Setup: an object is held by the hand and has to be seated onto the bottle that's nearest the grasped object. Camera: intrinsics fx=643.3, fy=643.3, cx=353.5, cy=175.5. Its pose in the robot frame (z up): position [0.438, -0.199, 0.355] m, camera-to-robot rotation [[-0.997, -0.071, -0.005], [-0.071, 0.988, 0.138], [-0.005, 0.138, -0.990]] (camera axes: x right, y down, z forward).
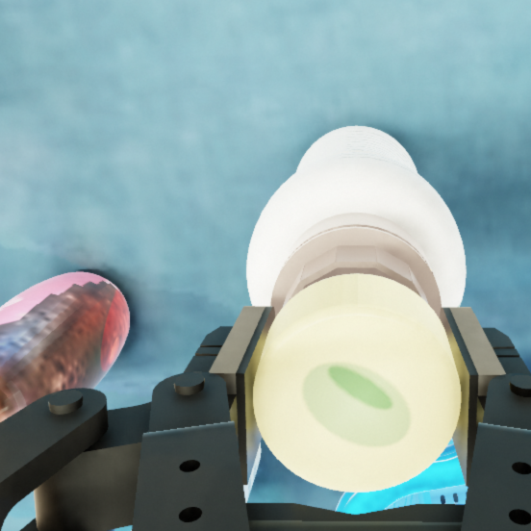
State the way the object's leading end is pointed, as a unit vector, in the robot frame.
[0.01, -0.09, -1.00]
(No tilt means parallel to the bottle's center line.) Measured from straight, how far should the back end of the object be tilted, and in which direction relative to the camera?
5°, toward the camera
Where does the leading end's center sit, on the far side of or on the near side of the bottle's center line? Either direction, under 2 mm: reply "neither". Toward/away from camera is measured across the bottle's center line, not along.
Far side
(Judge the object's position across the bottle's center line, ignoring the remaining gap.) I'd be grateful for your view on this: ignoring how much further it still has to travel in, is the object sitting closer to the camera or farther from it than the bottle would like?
farther
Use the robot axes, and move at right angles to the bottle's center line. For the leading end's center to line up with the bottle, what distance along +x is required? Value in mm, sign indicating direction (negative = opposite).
0.5
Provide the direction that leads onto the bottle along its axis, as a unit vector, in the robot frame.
[0.00, 0.00, -1.00]
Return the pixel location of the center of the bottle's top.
[356, 335]
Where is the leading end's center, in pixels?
[357, 358]
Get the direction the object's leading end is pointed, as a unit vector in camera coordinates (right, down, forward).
[0.01, -0.22, 0.97]
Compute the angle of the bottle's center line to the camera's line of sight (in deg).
22
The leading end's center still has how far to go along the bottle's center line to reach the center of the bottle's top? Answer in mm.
2.5 mm
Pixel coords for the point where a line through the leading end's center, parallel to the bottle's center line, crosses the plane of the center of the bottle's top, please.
[357, 353]
